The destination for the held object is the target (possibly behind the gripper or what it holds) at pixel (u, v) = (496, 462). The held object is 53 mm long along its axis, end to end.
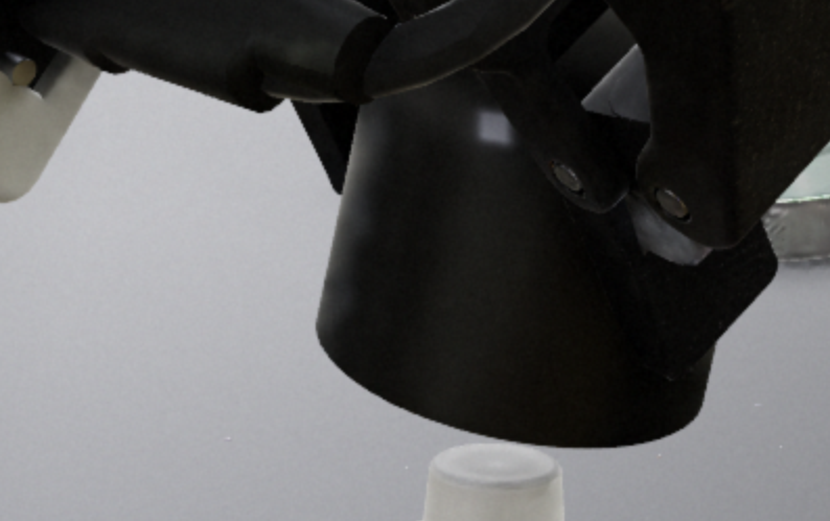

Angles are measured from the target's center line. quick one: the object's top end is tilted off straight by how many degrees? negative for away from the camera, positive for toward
+6°

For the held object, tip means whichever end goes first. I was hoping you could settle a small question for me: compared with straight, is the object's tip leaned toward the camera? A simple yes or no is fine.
No

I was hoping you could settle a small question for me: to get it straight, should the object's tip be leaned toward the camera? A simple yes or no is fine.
Yes

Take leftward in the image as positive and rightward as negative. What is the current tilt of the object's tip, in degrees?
9°

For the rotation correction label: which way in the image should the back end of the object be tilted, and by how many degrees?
Left, 9°

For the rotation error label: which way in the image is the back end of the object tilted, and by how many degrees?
Right, 9°

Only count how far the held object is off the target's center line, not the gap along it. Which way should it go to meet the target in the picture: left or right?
Left

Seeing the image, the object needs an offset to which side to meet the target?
The left

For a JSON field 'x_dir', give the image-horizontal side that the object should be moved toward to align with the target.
left
